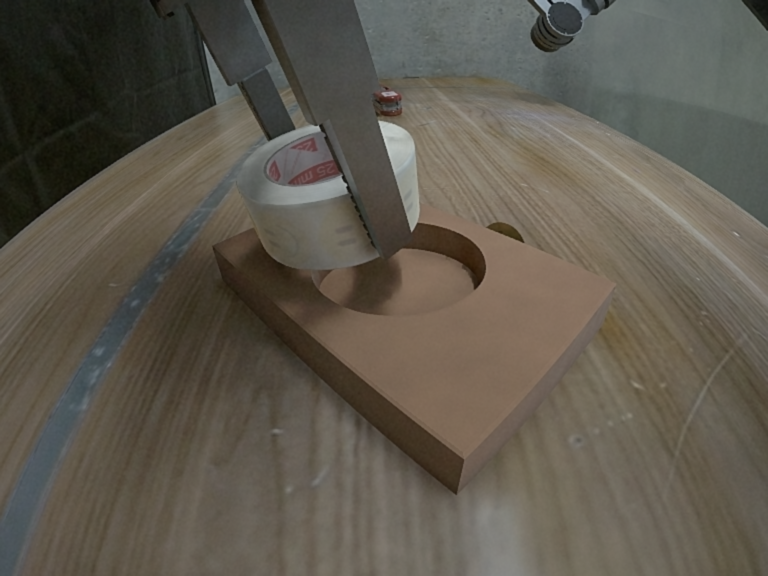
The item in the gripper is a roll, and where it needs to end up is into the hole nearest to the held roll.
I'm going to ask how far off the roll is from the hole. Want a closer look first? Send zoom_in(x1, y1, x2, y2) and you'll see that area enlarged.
zoom_in(80, 0, 530, 450)
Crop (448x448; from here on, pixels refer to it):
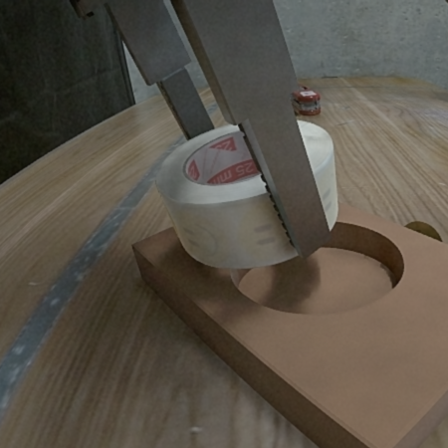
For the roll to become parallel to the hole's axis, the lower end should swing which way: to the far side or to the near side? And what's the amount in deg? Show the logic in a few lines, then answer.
Lower end at [257, 215]
30 mm back along its center line: [241, 152]
If it were straight, that would be at [249, 145]
The difference has a component of 4.0 px to the near side
At about 0.71 px/mm, that's 4.0 / 0.71 = 5.6 mm
Its tail end leans asin(5.6 / 30) = 11° that way, so its lower end points to the far side
So: near side, 11°
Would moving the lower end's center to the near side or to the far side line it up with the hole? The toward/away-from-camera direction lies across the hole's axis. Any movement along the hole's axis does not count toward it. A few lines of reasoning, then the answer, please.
Lower end at [257, 215], hole at [316, 259]
Gap along the axis ≈ 16.1 mm
Pushed straight in, it lands at [261, 248]
Its miss has a component of 14.7 px to the far side
Scale that way ≈ 1.22 px/mm
Offset = 14.7 / 1.22 = 12.0 mm
So: near side
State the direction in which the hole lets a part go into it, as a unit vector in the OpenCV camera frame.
[0.05, 0.81, 0.58]
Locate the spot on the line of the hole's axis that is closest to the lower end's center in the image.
[315, 223]
